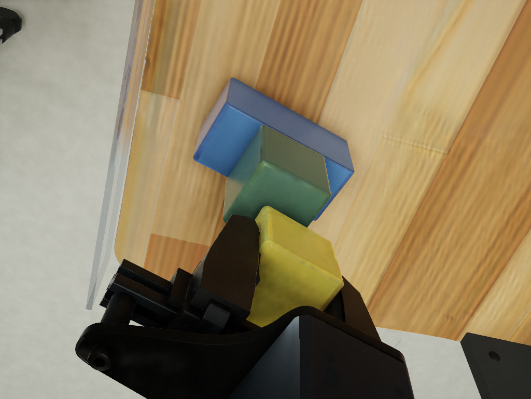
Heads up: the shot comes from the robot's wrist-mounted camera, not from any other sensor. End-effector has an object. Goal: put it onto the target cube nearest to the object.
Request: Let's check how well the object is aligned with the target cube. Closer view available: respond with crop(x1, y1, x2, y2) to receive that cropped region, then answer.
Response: crop(140, 110, 400, 370)
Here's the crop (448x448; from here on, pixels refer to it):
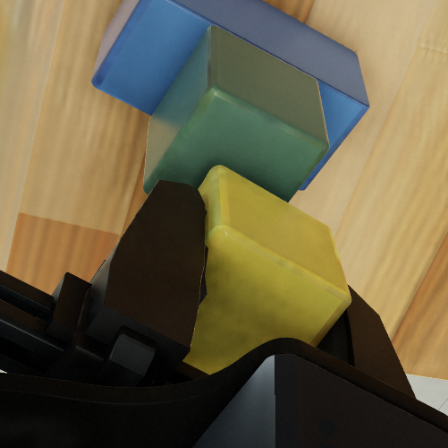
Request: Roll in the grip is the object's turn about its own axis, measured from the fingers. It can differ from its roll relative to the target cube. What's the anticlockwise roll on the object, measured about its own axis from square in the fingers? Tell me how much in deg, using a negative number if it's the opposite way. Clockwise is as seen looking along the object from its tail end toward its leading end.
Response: -1
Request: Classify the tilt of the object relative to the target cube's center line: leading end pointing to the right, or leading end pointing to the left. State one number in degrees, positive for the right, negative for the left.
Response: -2
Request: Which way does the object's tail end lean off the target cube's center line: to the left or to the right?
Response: right
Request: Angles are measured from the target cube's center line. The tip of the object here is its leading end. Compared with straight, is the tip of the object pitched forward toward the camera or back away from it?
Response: The tip is pitched back away from the camera.
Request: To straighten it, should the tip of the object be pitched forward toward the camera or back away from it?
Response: The tip should be pitched forward toward the camera.
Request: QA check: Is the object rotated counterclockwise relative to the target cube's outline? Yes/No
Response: No
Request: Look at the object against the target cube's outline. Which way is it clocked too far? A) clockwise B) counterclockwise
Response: A
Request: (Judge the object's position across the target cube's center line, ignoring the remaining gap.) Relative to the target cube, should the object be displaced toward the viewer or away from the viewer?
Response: Toward the viewer
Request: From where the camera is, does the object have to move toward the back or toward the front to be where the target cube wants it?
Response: front
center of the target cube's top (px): (235,172)
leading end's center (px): (236,250)
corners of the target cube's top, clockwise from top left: (211,86), (333,148), (256,248), (139,194)
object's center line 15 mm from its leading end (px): (239,286)
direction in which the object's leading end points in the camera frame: [-0.02, -0.38, 0.92]
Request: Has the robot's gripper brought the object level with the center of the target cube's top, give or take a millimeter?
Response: no
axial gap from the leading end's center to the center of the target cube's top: 9.1 mm
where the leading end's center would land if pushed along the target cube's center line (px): (235,223)
